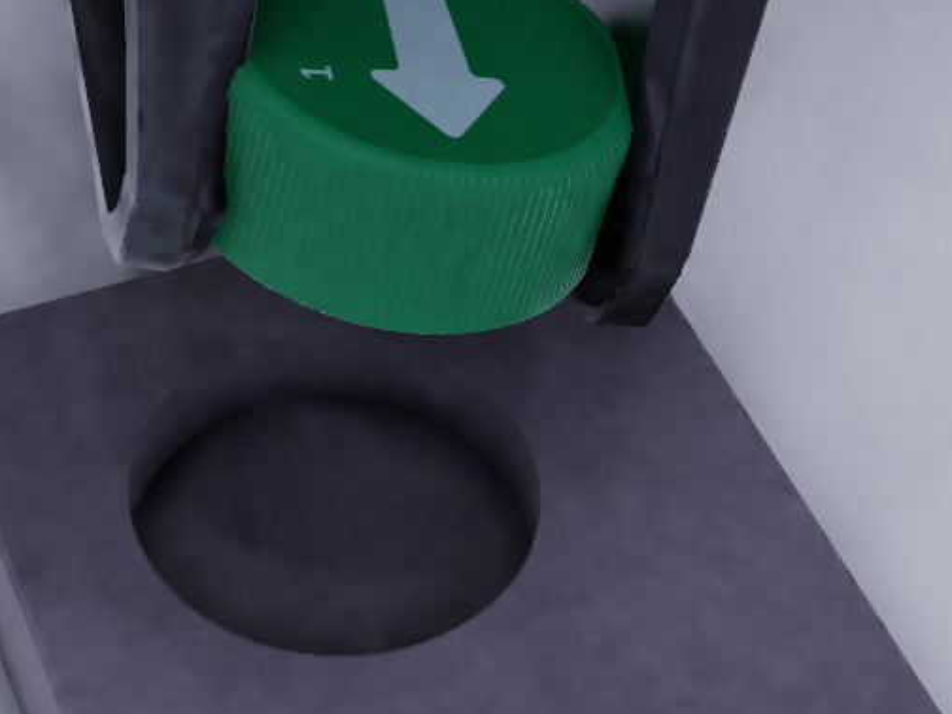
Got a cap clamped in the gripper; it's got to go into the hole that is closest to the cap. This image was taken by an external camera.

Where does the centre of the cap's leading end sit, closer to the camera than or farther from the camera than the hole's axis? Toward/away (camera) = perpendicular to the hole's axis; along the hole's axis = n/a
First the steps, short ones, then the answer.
Leading end at (384, 191), hole at (333, 486)
Gap along the axis ≈ 29.3 mm
Pushed straight in, it lands at (366, 460)
Its miss has a component of 27.7 px farther from the camera
Scale that way ≈ 10.11 px/mm
Offset = 27.7 / 10.11 = 2.7 mm
=> farther
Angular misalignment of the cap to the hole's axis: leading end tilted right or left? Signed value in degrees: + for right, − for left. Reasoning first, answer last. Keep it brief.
Leading end at (384, 191)
10 mm back along its center line: (417, 74)
If it were straight, that would be at (391, 84)
The difference has a component of 25.9 px right
At about 15.14 px/mm, that's 25.9 / 15.14 = 1.7 mm
Its tail end leans asin(1.7 / 10) = 10° that way, so its leading end points left
=> -10
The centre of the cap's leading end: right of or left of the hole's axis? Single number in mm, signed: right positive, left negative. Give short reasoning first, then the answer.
Leading end at (384, 191), hole at (333, 486)
Gap along the axis ≈ 29.3 mm
Pushed straight in, it lands at (366, 460)
Its miss has a component of 31.4 px right
Scale that way ≈ 13.05 px/mm
Offset = 31.4 / 13.05 = 2.4 mm
=> 2.4
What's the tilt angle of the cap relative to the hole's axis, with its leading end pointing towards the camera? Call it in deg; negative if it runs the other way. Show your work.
If it were straight, the cap would be seen about 45° from end-on
It's seen about 54° from end-on
Its tail end leans 54 - 45 = 9° farther from the camera, so its leading end points closer to the camera
=> 9
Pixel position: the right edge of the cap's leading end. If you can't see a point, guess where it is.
(595, 232)
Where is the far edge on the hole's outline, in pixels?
(343, 333)
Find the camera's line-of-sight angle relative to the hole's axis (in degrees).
39°
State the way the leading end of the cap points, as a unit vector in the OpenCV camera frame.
[-0.17, 0.73, 0.66]
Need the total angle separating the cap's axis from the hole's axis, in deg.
13°
